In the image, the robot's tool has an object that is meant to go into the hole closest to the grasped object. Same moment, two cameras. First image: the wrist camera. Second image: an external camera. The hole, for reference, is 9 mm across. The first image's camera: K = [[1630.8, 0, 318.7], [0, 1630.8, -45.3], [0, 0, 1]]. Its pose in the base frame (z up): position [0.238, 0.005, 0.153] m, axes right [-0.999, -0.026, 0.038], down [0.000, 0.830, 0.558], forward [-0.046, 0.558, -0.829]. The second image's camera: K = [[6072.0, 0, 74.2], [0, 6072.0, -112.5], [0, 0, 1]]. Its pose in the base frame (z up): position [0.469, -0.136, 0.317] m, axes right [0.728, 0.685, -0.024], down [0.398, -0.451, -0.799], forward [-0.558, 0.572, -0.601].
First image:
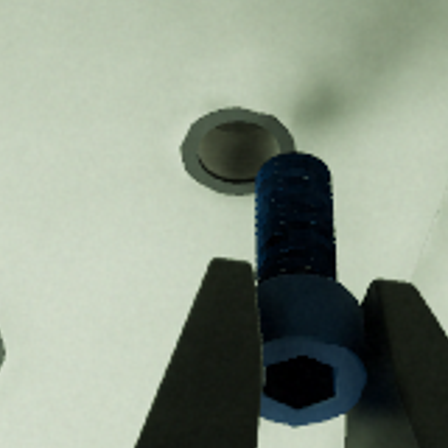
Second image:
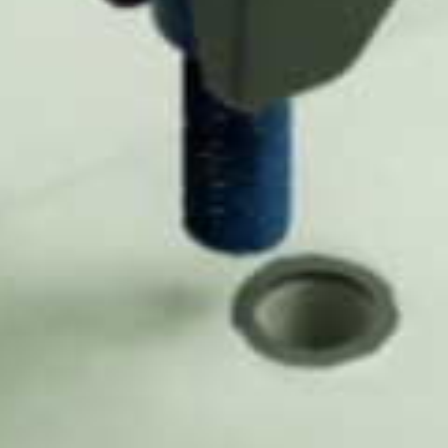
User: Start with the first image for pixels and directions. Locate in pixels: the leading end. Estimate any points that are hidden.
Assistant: (293, 176)
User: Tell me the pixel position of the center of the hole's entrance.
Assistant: (238, 153)
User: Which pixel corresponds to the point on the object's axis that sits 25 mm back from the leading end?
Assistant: (299, 357)
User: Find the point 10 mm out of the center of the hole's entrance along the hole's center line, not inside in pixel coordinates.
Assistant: (238, 215)
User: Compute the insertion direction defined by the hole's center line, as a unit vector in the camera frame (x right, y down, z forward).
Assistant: [-0.04, -0.56, 0.83]
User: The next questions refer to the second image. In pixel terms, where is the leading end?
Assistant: (237, 225)
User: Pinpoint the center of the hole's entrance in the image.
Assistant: (315, 310)
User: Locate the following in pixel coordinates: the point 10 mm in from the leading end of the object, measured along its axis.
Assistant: (237, 121)
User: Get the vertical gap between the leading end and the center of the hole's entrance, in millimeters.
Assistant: 6.5 mm
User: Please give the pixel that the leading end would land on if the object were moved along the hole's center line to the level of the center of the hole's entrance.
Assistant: (237, 291)
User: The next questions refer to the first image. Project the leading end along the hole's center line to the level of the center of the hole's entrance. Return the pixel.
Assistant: (291, 137)
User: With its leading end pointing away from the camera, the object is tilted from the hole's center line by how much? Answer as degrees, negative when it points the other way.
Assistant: -1
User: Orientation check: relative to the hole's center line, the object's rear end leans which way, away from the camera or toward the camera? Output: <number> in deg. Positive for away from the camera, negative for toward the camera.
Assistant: 1
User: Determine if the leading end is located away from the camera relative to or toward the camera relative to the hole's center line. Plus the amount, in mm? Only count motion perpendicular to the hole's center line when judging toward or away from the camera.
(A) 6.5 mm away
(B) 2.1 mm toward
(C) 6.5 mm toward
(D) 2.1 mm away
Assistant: B
